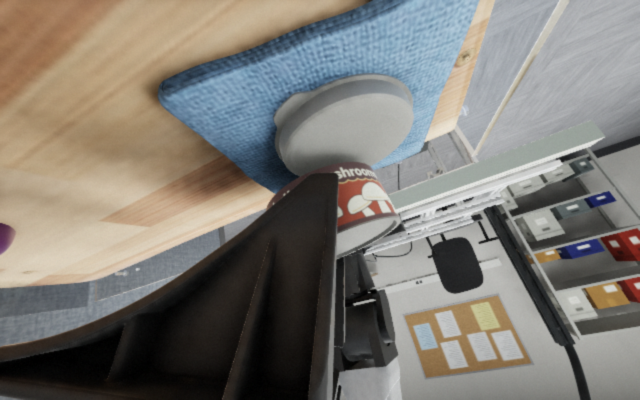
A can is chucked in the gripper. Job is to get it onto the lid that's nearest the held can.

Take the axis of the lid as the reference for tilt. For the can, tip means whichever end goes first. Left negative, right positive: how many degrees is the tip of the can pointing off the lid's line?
-7°
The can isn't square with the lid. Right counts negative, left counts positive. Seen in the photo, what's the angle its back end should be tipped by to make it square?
7°
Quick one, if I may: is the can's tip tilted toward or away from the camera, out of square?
Away
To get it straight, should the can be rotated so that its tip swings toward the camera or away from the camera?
Toward the camera
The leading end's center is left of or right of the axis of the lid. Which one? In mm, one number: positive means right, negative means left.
-21
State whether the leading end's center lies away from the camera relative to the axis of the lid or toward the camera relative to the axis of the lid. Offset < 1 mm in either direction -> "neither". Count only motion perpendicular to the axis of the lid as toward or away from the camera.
Away
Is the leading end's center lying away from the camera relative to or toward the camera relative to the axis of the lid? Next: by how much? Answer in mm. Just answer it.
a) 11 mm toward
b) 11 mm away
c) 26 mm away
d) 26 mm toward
c
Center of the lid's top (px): [348, 148]
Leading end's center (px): [321, 198]
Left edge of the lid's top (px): [286, 169]
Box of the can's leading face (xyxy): [265, 161, 373, 224]
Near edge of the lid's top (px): [342, 100]
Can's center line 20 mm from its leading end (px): [335, 229]
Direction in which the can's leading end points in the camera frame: [-0.36, -0.85, 0.39]
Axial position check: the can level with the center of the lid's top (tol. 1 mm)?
No
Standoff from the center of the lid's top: 10 mm
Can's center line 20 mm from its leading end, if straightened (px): [331, 231]
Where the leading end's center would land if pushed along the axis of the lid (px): [317, 182]
